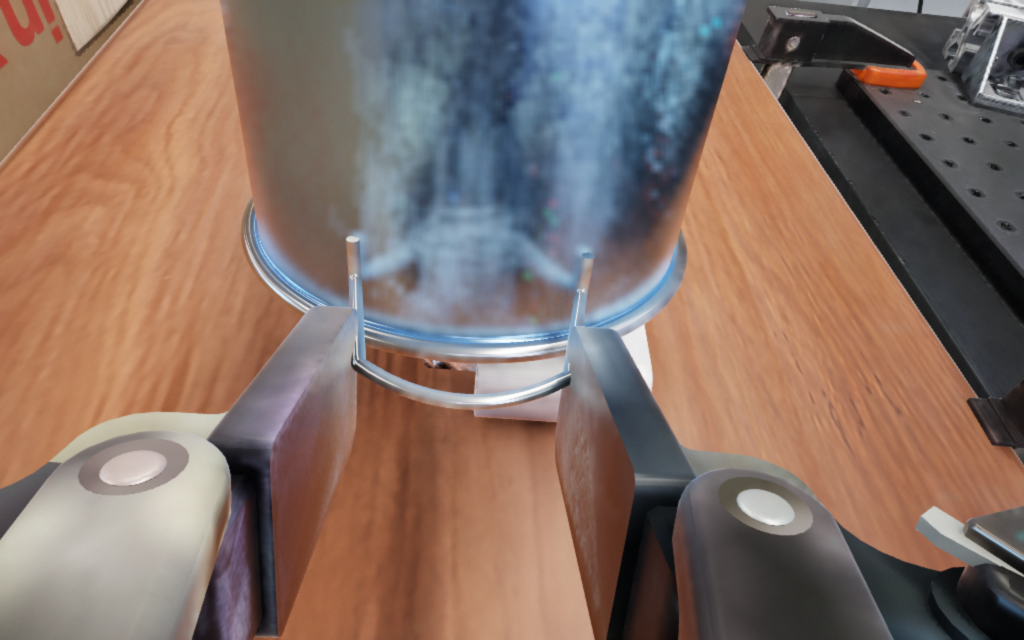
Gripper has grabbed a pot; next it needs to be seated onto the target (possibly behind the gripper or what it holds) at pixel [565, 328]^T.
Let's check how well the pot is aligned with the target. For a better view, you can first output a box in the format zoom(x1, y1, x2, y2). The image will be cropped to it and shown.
zoom(210, 0, 810, 600)
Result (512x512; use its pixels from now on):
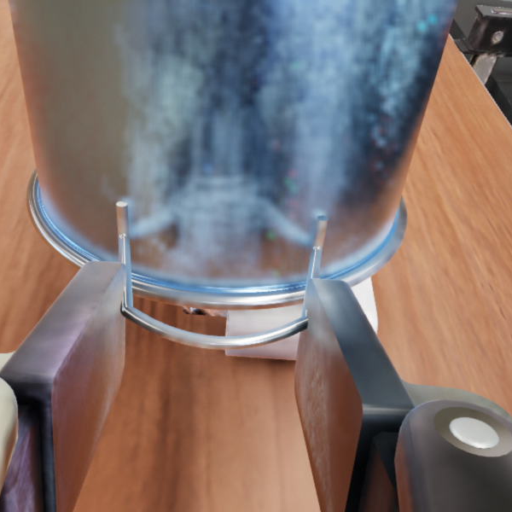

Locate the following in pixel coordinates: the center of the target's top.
(302, 280)

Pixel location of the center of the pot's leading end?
(223, 189)

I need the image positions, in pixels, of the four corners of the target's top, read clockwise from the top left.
(232, 242), (368, 254), (380, 321), (227, 310)

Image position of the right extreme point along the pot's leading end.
(407, 213)

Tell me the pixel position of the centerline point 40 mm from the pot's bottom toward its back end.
(233, 30)

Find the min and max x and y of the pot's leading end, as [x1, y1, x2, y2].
[28, 116, 404, 313]

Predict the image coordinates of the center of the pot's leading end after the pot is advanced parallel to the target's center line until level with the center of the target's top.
(217, 285)

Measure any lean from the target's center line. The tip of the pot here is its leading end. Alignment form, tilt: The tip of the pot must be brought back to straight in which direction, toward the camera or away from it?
The tip must be brought back 9° away from the camera.

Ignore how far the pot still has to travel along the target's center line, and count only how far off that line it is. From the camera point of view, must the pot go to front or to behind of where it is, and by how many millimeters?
To behind, 7.8 mm

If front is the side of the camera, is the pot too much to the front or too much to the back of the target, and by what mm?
Too much to the front, 7.8 mm.

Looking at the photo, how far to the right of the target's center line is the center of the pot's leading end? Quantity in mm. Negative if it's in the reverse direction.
-27.2

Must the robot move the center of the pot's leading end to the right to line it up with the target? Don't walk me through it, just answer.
yes

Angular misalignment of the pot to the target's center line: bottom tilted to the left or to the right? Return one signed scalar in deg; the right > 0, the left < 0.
1
